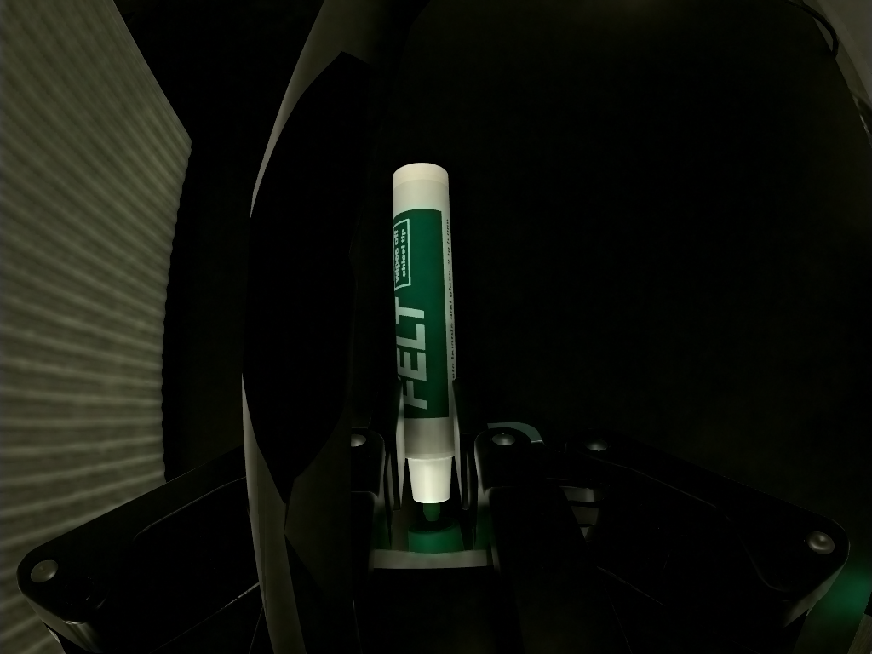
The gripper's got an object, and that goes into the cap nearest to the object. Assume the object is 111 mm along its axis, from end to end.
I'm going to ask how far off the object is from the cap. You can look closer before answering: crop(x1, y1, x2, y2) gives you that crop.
crop(330, 380, 510, 560)
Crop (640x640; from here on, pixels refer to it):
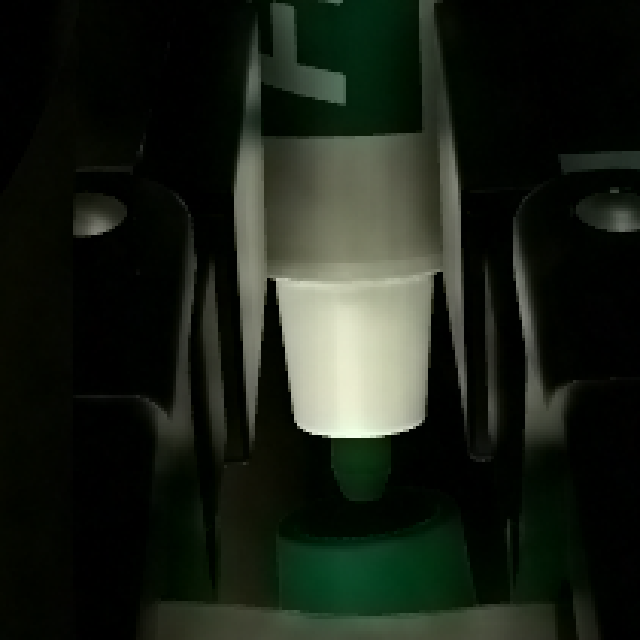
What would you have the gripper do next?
Tilt the object's back end 5° left, pivoting on its leading end. Move the object 2.0 mm to the far side. Then slide it straight in.
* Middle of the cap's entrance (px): (367, 513)
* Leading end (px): (363, 498)
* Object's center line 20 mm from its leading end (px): (354, 275)
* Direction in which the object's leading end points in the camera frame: [0.04, 0.99, -0.15]
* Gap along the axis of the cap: 2.1 mm
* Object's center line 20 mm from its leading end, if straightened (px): (335, 276)
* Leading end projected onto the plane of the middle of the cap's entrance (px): (366, 520)
